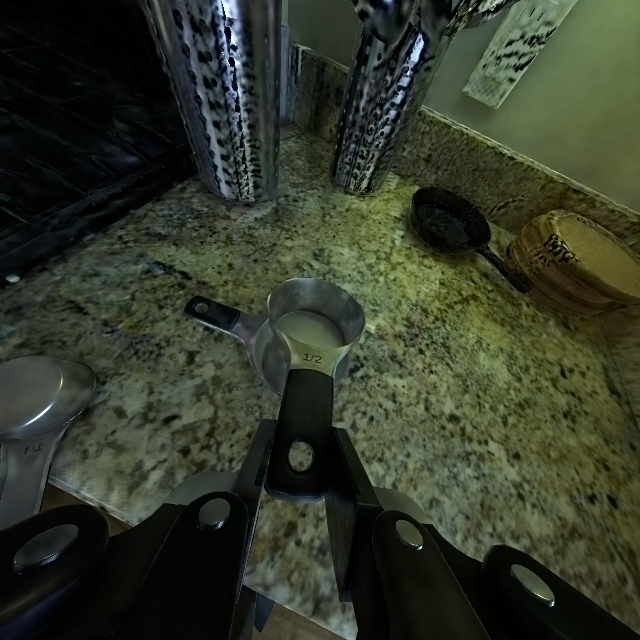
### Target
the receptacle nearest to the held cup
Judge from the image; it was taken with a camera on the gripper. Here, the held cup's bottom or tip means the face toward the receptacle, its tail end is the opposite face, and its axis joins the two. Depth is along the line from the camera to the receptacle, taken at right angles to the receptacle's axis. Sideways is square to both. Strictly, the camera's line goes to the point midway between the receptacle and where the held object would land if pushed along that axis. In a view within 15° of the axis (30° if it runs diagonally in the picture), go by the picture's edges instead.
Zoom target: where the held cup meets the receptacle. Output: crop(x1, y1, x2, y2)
crop(230, 230, 420, 420)
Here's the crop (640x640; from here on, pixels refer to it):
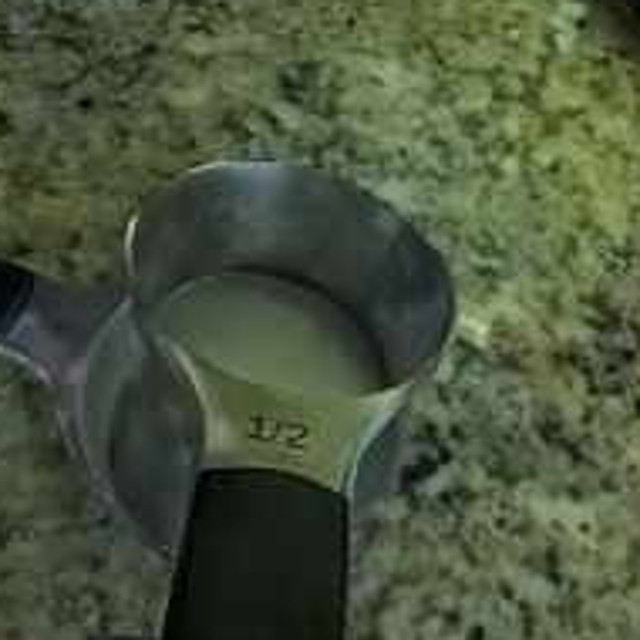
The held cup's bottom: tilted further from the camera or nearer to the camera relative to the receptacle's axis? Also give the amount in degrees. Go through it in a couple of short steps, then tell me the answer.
Bottom at (266, 360)
30 mm back along its center line: (294, 276)
If it were straight, that would be at (288, 312)
The difference has a component of 38.7 px further from the camera
At about 4.18 px/mm, that's 38.7 / 4.18 = 9.3 mm
Its tail end leans asin(9.3 / 30) = 18° that way, so its bottom points nearer to the camera
Answer: nearer, 18°
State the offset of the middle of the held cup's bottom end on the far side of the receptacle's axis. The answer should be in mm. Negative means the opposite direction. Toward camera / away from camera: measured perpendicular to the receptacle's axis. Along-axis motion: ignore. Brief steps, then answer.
Bottom at (266, 360), receptacle at (250, 397)
Gap along the axis ≈ 12.2 mm
Pushed straight in, it lands at (258, 376)
Its miss has a component of 23.2 px further from the camera
Scale that way ≈ 3.64 px/mm
Offset = 23.2 / 3.64 = 6.4 mm
Answer: 6.4
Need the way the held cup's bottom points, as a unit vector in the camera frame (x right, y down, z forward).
[-0.25, 0.67, 0.70]
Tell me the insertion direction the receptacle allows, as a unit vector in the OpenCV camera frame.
[-0.21, 0.42, 0.89]
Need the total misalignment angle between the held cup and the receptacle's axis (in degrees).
18°
